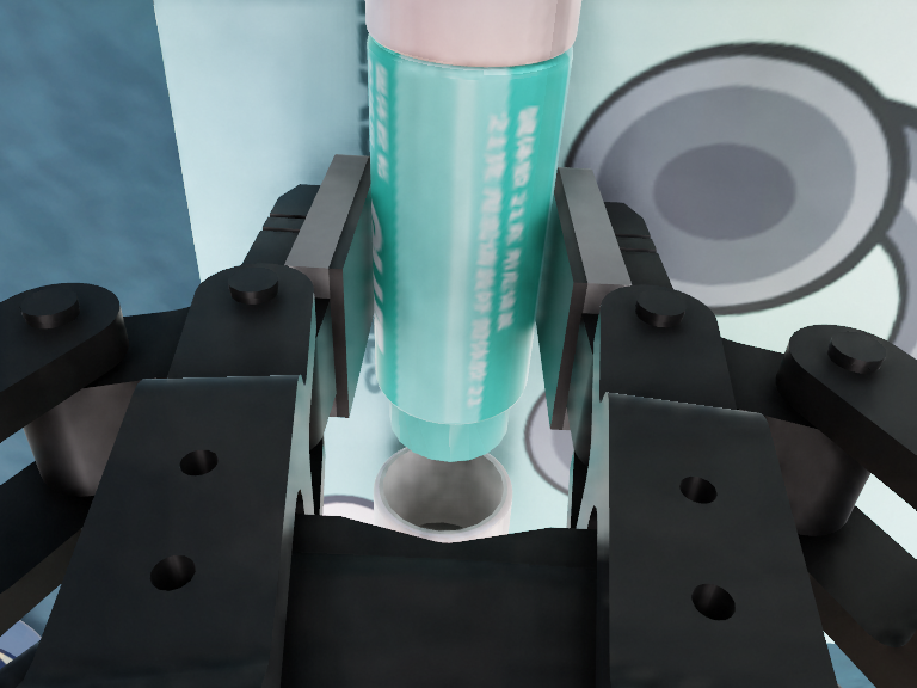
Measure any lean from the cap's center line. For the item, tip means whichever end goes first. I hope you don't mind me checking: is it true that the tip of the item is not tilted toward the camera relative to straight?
Yes
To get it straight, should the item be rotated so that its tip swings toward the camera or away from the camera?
Toward the camera
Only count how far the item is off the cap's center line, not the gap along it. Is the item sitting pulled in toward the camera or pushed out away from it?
Pushed out away from the camera, 2.4 mm.
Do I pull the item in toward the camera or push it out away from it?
Pull it in toward the camera, 2.4 mm.
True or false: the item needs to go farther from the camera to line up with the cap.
False
